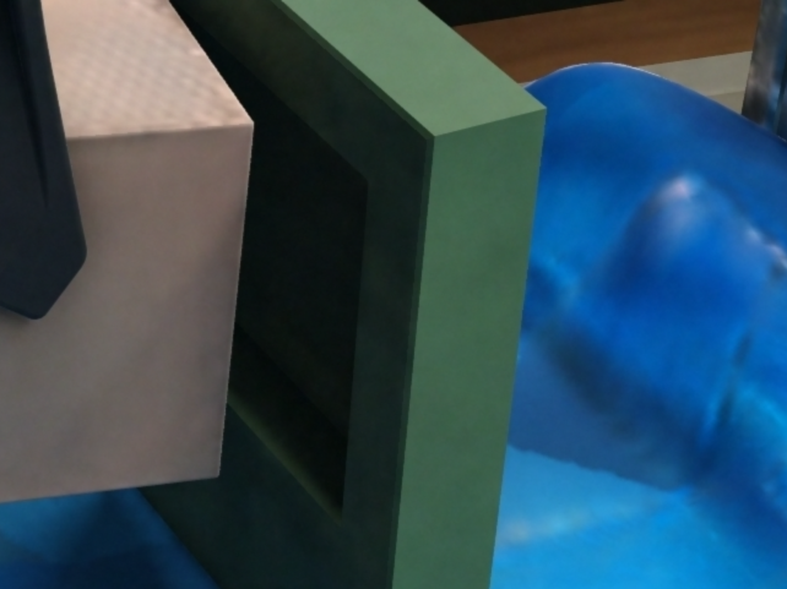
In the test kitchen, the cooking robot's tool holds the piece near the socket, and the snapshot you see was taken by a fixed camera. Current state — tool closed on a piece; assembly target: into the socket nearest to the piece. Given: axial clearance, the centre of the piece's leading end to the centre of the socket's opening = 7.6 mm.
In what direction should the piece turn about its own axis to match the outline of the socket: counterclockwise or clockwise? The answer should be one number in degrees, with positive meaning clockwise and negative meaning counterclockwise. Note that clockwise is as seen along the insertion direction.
+1
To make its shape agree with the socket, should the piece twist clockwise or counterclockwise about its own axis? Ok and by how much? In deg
1 degree clockwise
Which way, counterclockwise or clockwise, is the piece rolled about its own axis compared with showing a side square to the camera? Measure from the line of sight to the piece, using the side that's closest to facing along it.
clockwise
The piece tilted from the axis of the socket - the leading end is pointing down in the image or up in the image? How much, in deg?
9 degrees down
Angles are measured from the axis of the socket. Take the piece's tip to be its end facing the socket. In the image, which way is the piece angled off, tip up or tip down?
Tip down
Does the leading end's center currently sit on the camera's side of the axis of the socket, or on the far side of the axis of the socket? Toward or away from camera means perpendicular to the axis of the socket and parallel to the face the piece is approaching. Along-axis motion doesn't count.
far side
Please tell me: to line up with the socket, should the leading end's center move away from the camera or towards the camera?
towards
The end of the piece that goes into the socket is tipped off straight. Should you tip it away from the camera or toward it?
away
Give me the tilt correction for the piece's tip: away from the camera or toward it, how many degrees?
Away from the camera, 6°
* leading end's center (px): [176, 208]
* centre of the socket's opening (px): [254, 260]
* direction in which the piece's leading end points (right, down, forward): [0.93, -0.10, 0.36]
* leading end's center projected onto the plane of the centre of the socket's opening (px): [220, 197]
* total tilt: 11 degrees
